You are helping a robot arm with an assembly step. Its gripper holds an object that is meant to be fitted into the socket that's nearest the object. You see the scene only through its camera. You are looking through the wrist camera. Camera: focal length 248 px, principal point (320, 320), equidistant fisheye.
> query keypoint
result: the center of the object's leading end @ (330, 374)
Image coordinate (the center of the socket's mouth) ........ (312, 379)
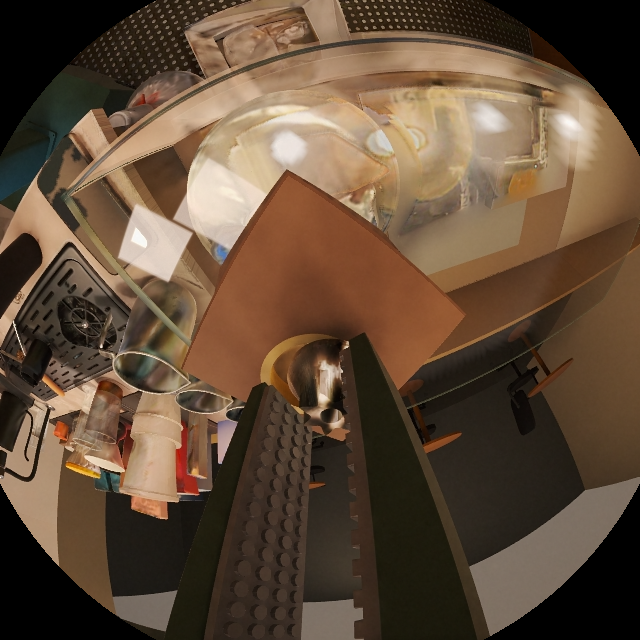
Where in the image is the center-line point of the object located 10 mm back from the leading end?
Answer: (330, 395)

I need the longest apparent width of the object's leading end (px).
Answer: 83

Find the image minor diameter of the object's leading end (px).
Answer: 65

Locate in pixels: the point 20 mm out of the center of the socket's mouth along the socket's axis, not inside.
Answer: (315, 422)

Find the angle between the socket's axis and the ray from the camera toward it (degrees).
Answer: 39

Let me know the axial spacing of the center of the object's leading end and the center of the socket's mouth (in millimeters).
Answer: 4.2

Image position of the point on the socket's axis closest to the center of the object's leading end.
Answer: (313, 387)

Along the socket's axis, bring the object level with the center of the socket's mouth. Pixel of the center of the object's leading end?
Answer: (328, 367)

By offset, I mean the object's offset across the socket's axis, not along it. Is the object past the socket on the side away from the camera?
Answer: No
